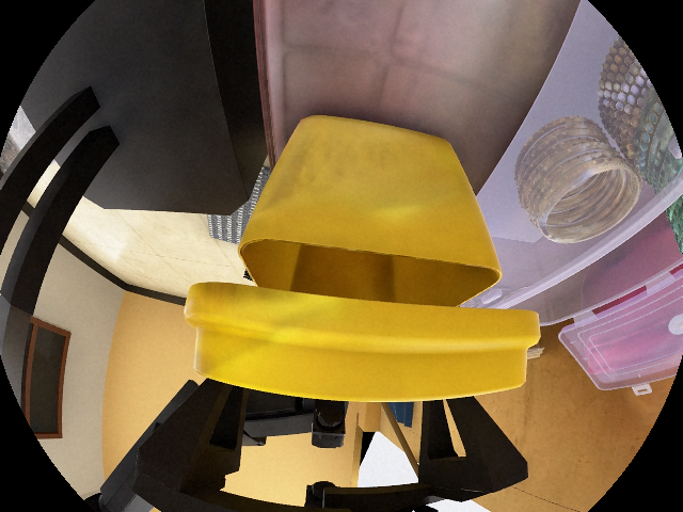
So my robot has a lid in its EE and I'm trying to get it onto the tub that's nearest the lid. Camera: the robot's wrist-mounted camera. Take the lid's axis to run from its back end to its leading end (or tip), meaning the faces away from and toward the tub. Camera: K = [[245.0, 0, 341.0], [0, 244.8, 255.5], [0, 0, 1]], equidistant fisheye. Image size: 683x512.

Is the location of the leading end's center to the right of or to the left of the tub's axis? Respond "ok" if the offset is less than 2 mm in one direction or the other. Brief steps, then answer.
Leading end at [347, 350], tub at [352, 313]
Gap along the axis ≈ 18.5 mm
Pushed straight on, it lands at [350, 309]
Its miss has a component of 2.4 px to the left
Scale that way ≈ 2.17 px/mm
Offset = 2.4 / 2.17 = 1.1 mm
Answer: ok

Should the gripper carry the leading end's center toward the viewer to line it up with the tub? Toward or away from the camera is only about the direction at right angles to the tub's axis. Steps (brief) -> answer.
Leading end at [347, 350], tub at [352, 313]
Gap along the axis ≈ 18.5 mm
Pushed straight on, it lands at [350, 309]
Its miss has a component of 4.6 px toward the viewer
Scale that way ≈ 0.55 px/mm
Offset = 4.6 / 0.55 = 8.4 mm
Answer: No

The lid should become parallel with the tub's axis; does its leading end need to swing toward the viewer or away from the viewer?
Toward

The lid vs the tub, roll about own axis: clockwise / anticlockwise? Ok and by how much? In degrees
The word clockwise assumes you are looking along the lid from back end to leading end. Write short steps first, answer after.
Across its leading end, its midline runs from [243, 335] to [441, 353]
Matched to the tub, that would run from [243, 336] to [442, 353]
So it's rolled about 1° clockwise
Answer: 1 deg clockwise

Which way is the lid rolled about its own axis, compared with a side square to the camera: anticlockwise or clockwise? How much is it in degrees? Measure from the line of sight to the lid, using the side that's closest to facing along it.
8 deg clockwise

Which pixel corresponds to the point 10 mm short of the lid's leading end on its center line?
[345, 373]

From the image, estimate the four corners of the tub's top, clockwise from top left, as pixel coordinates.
[223, 229], [518, 268], [394, 338], [281, 327]

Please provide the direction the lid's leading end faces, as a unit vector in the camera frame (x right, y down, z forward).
[0.08, -0.86, 0.50]
